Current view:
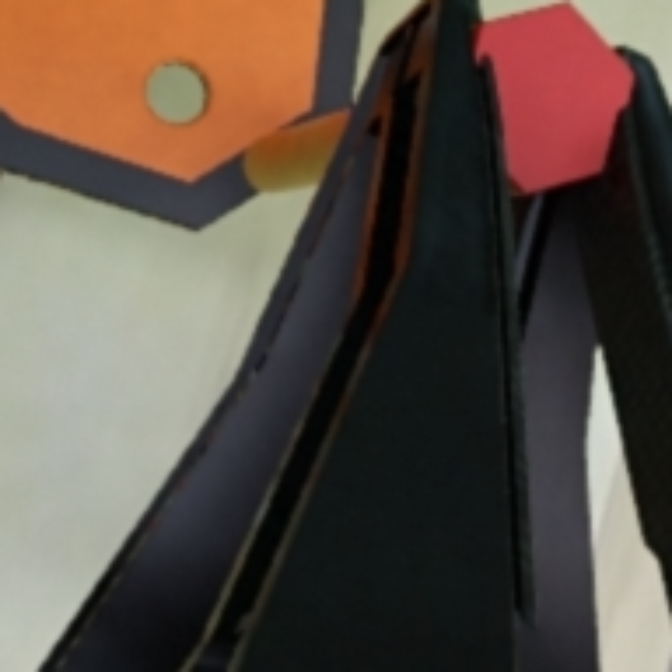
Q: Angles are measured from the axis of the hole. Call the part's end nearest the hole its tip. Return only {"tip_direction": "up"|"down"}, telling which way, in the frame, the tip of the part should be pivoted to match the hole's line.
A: {"tip_direction": "down"}
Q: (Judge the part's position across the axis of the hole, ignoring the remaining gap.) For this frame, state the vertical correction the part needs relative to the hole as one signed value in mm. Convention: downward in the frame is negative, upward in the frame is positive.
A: +14.9 mm
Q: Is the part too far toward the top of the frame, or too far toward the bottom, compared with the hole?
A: Too far toward the bottom
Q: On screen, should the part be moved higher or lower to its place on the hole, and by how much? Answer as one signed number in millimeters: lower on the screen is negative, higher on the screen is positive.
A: +14.9 mm
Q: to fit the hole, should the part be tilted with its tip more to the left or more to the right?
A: right
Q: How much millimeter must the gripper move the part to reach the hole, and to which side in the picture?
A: 7.2 mm to the left
